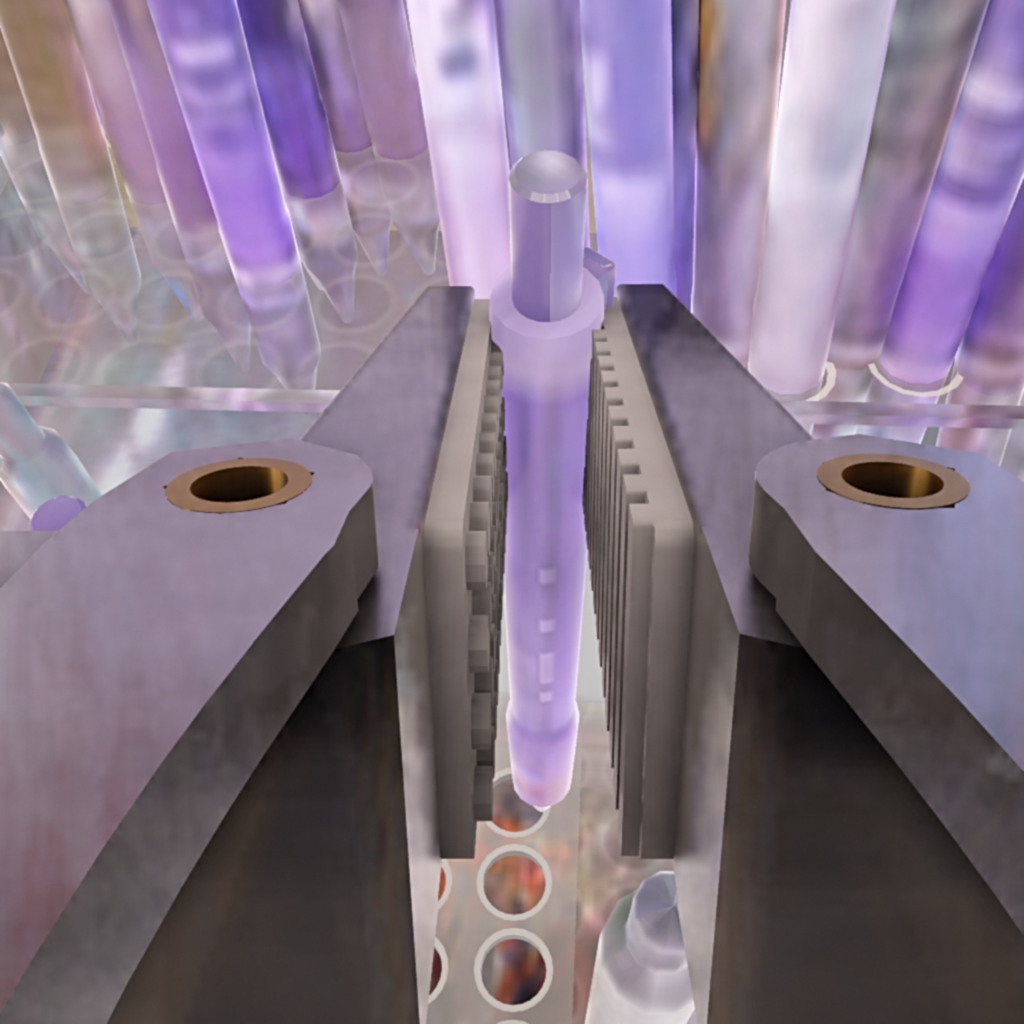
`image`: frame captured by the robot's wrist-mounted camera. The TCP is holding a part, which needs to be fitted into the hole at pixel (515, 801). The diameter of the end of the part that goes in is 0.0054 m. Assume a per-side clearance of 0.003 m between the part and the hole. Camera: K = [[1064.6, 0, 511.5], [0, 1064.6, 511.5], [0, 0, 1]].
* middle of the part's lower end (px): [541, 808]
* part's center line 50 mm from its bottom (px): [542, 698]
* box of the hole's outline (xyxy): [484, 772, 545, 831]
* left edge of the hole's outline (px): [484, 803]
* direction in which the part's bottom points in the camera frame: [0.02, 0.56, 0.83]
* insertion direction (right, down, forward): [0.03, 0.58, 0.81]
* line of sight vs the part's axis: 19°
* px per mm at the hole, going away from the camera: 5.1
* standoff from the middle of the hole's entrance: 0.7 mm
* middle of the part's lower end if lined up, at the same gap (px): [515, 800]
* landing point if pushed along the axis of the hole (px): [541, 809]
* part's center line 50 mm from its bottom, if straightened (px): [538, 691]
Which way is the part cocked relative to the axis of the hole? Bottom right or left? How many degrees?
left, 1°
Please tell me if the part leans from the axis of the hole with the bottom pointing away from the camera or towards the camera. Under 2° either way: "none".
none
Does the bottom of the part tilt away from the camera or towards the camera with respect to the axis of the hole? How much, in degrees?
away, 1°
